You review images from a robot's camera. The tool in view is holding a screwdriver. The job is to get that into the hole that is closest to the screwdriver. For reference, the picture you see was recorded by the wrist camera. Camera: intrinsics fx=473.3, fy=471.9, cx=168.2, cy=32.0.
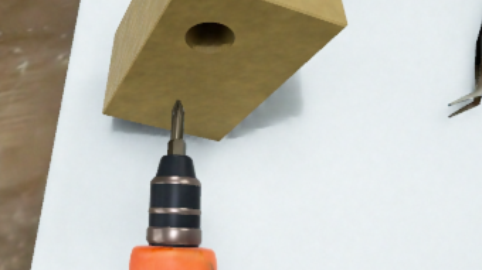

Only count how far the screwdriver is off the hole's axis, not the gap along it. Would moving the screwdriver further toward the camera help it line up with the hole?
Yes
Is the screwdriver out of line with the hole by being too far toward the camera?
No
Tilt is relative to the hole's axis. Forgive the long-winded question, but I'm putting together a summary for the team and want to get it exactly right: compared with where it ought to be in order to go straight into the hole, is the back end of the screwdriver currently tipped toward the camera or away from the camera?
Away
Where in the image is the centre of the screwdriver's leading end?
(178, 100)
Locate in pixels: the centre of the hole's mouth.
(209, 38)
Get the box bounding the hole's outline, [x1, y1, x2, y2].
[185, 22, 234, 53]
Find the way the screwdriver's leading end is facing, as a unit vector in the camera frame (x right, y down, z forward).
[0.04, -0.92, 0.38]
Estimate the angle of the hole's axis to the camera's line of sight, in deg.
51.4°
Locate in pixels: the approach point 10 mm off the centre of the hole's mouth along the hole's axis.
(209, 73)
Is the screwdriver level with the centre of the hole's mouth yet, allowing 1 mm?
No
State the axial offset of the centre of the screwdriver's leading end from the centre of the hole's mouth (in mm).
13 mm
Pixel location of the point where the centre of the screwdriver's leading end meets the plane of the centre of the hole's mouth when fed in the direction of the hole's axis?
(180, 54)
